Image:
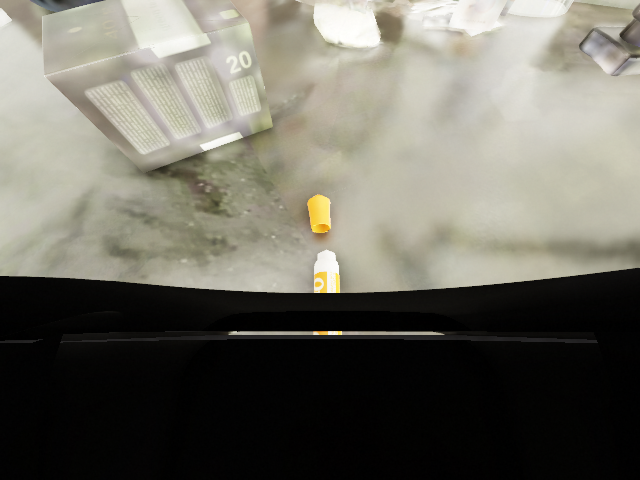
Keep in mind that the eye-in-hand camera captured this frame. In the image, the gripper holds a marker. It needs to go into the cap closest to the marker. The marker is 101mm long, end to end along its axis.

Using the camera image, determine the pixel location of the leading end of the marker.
[326, 250]
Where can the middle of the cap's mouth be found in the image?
[320, 228]
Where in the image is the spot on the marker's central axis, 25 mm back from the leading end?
[326, 283]
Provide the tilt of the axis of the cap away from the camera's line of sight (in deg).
61°
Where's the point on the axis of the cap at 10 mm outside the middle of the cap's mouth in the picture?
[321, 240]
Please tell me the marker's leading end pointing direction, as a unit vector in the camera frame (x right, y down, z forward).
[0.00, -0.86, 0.50]
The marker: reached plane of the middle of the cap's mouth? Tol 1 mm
No
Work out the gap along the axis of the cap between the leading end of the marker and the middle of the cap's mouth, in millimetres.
20 mm
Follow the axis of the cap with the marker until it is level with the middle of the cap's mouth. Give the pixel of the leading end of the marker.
[324, 226]
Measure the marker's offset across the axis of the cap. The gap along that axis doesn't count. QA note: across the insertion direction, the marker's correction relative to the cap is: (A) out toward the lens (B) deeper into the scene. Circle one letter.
B
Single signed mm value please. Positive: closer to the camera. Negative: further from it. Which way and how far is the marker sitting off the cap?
3
